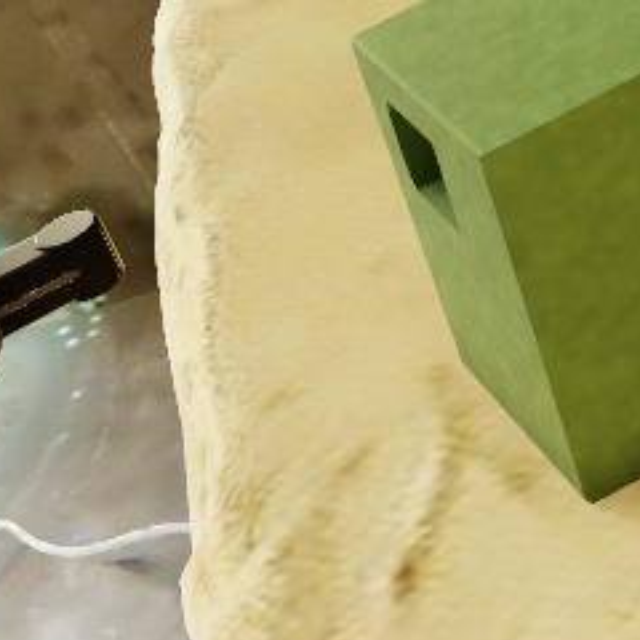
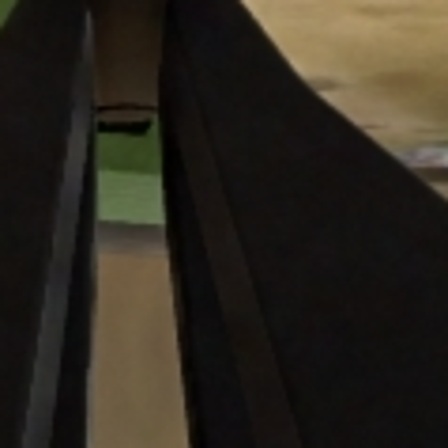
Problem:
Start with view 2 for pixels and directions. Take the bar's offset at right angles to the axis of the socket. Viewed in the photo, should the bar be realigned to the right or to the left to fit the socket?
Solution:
Left

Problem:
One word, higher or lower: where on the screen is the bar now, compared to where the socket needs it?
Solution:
lower

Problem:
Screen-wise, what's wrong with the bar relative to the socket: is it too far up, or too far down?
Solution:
It's too far down on the screen.

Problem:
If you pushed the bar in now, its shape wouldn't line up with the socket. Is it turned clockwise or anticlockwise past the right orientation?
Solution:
It's turned anticlockwise past it.

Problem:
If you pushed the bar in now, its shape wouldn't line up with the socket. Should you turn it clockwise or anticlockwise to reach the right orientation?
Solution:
Turn it clockwise.
